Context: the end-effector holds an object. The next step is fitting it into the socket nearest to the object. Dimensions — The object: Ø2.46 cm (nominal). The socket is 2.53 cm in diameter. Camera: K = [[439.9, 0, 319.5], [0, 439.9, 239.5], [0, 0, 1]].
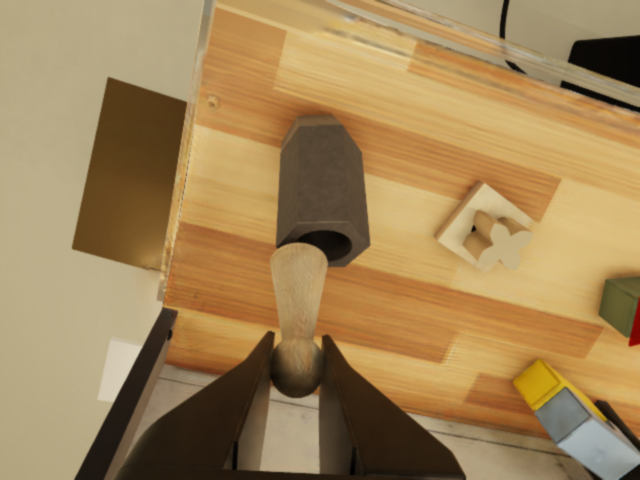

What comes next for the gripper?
Swing the object's back end 14° away from the viewer, pivoting on its leading end. Shift the object 10.5 mm to the right and 2.6 mm toward the viewer. Then guide it straight in.
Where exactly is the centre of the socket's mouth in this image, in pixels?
(323, 246)
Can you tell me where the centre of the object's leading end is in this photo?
(299, 262)
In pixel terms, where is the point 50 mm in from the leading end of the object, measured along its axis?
(297, 364)
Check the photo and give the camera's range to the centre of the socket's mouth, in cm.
19.1 cm
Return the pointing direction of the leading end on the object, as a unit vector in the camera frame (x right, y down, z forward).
[-0.02, -0.67, 0.74]
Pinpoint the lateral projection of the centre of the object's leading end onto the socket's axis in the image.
(323, 259)
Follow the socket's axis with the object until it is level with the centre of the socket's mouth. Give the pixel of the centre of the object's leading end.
(299, 250)
